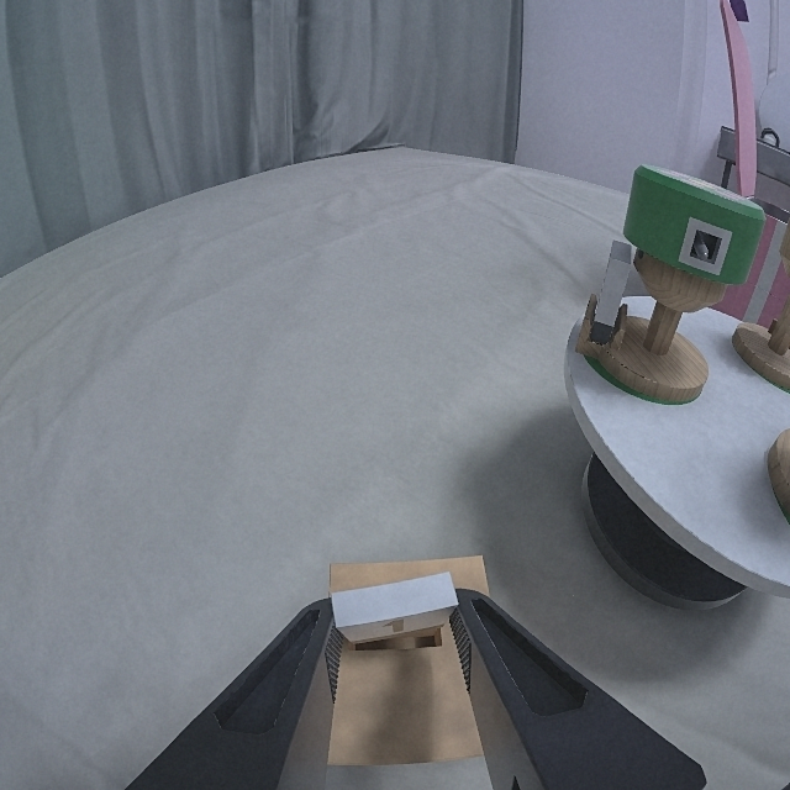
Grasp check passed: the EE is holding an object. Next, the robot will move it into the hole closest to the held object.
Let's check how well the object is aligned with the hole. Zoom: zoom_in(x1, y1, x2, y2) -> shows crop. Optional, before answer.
zoom_in(310, 510, 470, 670)
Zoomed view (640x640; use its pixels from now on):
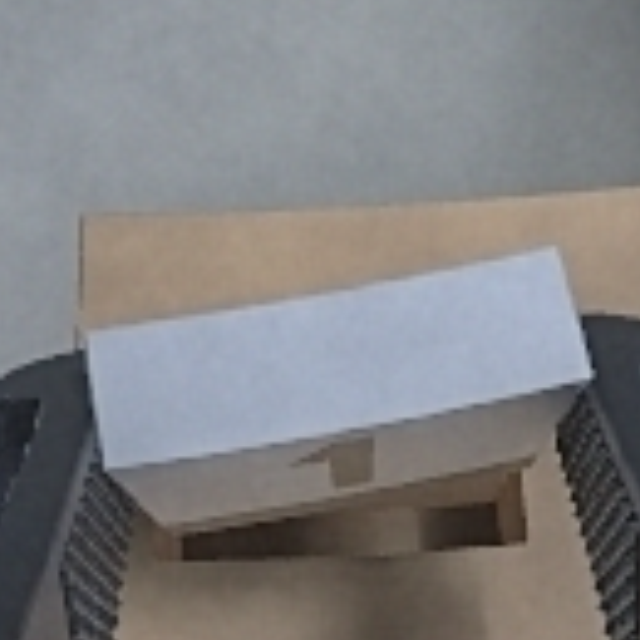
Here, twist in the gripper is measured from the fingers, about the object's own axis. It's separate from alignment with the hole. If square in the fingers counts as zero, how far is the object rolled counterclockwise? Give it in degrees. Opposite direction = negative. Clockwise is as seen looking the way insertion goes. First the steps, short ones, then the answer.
Across its bottom, its midline runs from (165, 486) to (516, 420)
Square in the fingers, that would run from (163, 463) to (520, 443)
So it's rolled about 8° counterclockwise
So: 8
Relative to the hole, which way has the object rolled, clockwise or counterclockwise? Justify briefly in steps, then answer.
Across its bottom, its midline runs from (165, 486) to (516, 420)
Matched to the hole, that would run from (163, 462) to (520, 444)
So it's rolled about 8° counterclockwise
So: counterclockwise
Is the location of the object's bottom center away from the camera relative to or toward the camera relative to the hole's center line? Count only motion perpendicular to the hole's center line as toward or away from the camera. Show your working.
Bottom at (342, 456), hole at (338, 497)
Gap along the axis ≈ 5.8 mm
Pushed straight in, it lands at (343, 479)
Its miss has a component of 18.6 px away from the camera
Scale that way ≈ 12.2 px/mm
Offset = 18.6 / 12.2 = 1.5 mm
So: away
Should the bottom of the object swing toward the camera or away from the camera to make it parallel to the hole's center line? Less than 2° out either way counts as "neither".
toward
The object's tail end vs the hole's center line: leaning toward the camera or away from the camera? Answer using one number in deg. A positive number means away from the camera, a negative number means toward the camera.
-9
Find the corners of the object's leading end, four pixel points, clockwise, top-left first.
(157, 436), (504, 372), (528, 469), (174, 536)
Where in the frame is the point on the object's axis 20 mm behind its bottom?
(339, 409)
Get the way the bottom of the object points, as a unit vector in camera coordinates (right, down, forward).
[0.01, 0.65, 0.76]
